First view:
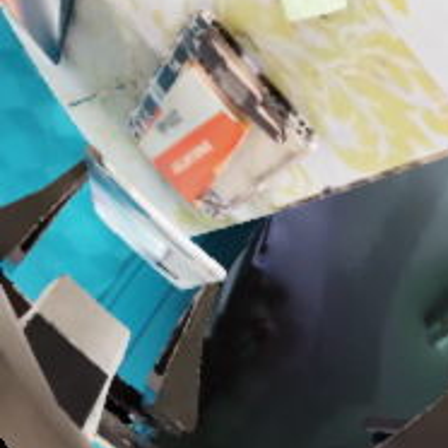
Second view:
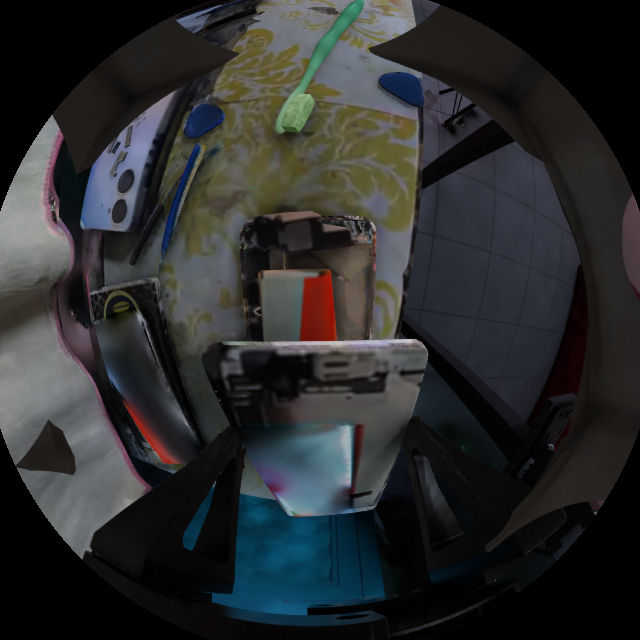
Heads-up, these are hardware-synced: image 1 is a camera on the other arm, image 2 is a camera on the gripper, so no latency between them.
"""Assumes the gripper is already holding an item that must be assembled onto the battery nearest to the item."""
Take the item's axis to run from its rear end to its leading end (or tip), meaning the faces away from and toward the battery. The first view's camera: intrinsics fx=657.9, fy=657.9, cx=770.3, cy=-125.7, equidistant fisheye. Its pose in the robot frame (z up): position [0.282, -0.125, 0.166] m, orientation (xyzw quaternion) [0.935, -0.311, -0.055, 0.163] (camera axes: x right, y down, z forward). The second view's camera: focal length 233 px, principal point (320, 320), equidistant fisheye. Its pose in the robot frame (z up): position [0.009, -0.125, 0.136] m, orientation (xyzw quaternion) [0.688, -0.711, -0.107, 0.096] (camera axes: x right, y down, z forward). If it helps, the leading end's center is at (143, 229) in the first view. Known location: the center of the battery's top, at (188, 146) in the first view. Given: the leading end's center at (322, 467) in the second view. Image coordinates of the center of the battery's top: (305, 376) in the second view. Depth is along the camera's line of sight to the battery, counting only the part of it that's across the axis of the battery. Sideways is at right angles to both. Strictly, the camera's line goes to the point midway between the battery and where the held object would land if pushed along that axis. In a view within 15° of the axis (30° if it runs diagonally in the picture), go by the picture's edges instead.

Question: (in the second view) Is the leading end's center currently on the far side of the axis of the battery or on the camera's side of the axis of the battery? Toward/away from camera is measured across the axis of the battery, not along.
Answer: far side
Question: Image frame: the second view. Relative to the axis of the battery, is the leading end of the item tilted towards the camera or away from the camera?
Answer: towards
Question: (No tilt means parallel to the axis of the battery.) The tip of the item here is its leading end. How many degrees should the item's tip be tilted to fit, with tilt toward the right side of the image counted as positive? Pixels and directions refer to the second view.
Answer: 4°
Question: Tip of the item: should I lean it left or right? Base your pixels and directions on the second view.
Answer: Right.
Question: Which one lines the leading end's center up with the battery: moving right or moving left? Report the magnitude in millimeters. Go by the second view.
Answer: left, 12.2 mm
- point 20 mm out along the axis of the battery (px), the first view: (166, 170)
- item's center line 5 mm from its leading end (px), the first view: (138, 236)
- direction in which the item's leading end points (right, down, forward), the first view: [0.08, -0.46, 0.88]
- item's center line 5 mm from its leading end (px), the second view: (323, 475)
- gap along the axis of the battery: 42.8 mm
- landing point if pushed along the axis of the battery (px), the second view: (322, 418)
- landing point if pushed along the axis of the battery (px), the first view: (186, 177)
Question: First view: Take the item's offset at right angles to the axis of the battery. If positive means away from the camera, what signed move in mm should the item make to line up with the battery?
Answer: -33.9 mm
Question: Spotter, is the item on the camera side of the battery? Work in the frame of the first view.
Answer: No
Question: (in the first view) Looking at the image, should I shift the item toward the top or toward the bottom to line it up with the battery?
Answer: Shift it toward the top of the image.
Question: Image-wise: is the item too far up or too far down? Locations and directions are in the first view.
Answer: Too far down
